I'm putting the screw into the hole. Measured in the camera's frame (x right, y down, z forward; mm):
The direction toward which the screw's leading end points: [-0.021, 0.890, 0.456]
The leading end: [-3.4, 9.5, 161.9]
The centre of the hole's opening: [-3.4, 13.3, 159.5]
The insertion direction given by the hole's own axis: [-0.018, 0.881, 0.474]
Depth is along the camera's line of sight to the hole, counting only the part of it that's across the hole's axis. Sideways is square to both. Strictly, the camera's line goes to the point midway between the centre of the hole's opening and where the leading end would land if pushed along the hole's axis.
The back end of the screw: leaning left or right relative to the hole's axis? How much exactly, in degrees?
0°

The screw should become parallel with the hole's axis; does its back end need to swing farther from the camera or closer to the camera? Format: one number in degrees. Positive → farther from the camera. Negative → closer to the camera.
-1

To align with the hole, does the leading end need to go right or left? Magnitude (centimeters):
0.01 cm left

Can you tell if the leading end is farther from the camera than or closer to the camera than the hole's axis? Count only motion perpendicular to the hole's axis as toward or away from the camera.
farther
